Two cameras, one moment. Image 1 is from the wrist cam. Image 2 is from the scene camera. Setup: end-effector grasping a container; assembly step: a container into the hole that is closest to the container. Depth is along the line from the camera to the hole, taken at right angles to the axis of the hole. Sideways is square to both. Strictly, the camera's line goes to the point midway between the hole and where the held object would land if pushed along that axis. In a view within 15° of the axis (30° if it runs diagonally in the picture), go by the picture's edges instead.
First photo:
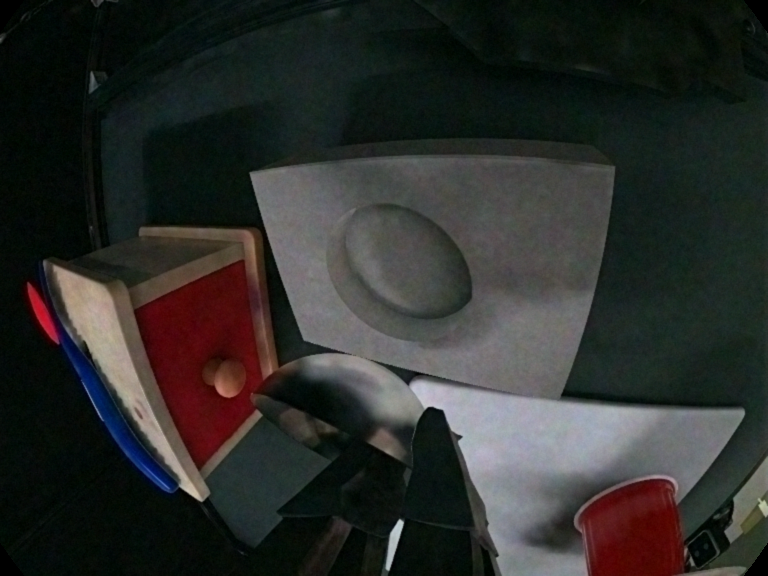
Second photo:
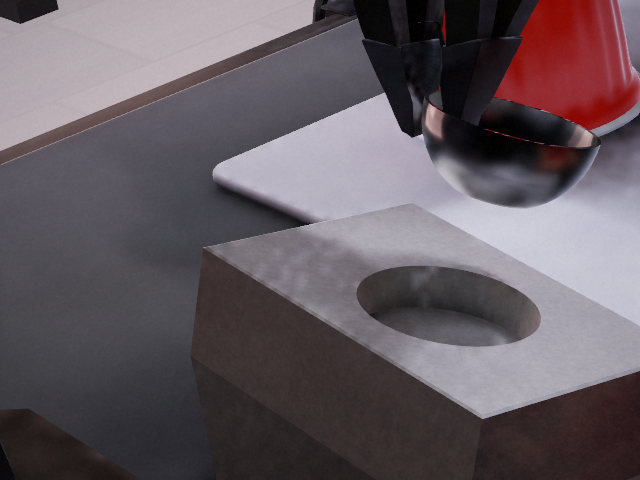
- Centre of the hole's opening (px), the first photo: (392, 279)
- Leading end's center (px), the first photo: (370, 381)
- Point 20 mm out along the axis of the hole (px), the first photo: (362, 316)
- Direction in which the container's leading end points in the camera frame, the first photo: [0.39, -0.67, 0.63]
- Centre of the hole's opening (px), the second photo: (448, 304)
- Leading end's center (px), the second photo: (491, 193)
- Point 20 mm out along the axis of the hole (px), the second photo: (459, 239)
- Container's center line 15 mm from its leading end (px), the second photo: (505, 143)
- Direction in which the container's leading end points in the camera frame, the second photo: [-0.24, 0.93, 0.26]
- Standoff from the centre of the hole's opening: 29.5 mm
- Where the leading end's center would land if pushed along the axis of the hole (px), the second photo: (475, 288)
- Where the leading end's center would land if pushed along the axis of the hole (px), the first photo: (410, 319)
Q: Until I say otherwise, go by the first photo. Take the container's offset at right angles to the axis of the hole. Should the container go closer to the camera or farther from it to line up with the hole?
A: Closer
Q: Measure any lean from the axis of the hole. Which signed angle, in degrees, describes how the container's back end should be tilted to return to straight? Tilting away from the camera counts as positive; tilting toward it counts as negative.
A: -8°
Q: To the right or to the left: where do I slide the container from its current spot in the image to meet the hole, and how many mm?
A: To the left, 12.6 mm
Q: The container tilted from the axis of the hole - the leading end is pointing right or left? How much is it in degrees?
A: 6° left
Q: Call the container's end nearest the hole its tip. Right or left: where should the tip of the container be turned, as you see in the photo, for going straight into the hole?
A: right
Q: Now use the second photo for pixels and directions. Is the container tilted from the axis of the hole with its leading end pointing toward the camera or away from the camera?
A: Toward
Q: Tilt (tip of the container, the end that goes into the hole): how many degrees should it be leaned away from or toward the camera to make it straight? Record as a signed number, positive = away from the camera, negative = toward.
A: 8°
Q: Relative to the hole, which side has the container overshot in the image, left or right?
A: Right
